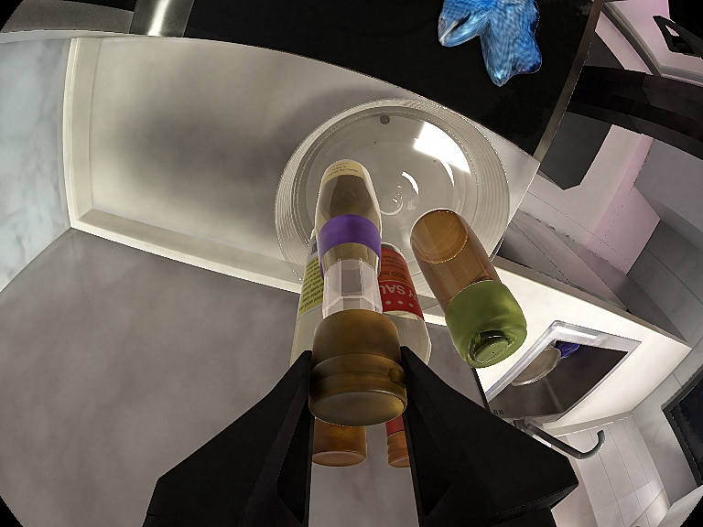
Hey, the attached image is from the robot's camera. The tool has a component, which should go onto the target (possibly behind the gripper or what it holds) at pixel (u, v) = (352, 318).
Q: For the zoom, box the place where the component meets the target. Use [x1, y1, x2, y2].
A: [260, 240, 450, 430]
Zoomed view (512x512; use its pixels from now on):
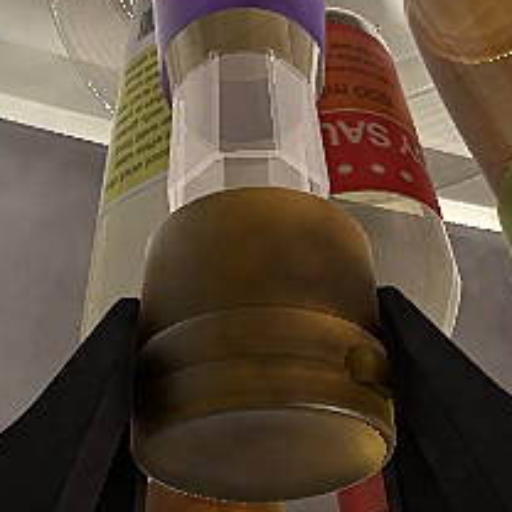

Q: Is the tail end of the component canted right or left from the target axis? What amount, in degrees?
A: 1° left

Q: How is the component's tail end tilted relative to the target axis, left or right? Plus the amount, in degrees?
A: 1° left

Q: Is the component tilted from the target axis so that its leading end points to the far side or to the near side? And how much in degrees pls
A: 4° to the near side

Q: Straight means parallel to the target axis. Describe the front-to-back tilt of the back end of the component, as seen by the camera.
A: Leaning away from the camera

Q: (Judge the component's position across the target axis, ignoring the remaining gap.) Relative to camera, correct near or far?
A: Far

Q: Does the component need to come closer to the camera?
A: No.

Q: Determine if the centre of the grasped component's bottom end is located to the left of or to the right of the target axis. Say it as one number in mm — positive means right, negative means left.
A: 1.0

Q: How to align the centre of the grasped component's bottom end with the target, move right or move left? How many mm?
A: 1.0 mm left

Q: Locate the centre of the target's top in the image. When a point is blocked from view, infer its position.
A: (249, 211)

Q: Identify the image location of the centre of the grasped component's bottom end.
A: (257, 259)

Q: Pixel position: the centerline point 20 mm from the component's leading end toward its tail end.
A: (261, 374)

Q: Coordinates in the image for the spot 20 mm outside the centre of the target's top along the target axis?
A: (253, 303)

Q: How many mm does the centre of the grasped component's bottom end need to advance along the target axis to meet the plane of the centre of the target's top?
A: 14.9 mm

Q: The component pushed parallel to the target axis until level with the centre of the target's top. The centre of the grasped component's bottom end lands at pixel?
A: (254, 192)

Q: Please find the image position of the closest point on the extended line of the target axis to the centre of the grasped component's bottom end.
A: (252, 278)

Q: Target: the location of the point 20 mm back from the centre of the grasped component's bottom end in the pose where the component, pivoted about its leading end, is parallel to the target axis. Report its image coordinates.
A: (263, 369)
